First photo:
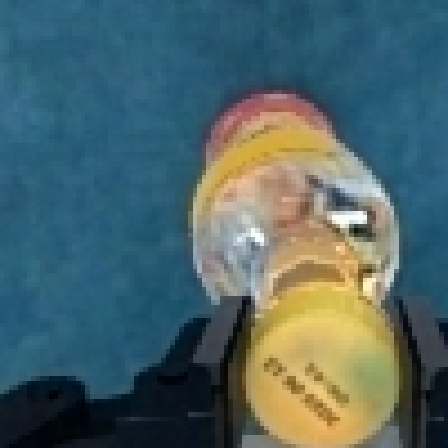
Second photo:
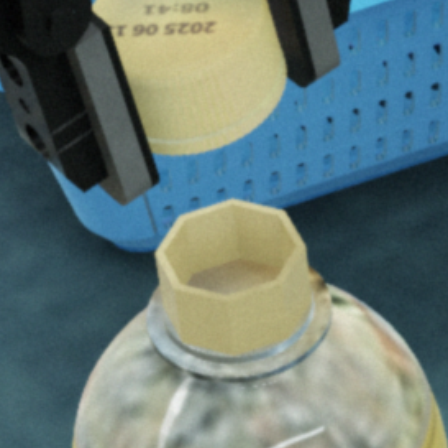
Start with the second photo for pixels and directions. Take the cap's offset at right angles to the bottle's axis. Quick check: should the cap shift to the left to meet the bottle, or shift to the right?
It should shift to the right.
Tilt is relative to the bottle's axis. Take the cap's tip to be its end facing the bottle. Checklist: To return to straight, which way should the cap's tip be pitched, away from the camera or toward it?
The tip should be pitched 3° toward the camera.
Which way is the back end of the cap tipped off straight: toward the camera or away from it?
The back end is tipped toward the camera.
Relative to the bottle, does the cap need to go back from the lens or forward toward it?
Forward toward the lens, 2.0 mm.
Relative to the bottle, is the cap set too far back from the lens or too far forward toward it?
Too far back from the lens, 2.0 mm.
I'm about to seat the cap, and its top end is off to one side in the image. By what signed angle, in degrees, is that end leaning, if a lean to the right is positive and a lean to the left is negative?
-6°
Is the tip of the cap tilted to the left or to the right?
The tip is tilted to the right.
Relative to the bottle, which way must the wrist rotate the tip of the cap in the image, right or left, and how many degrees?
Left, 6 degrees
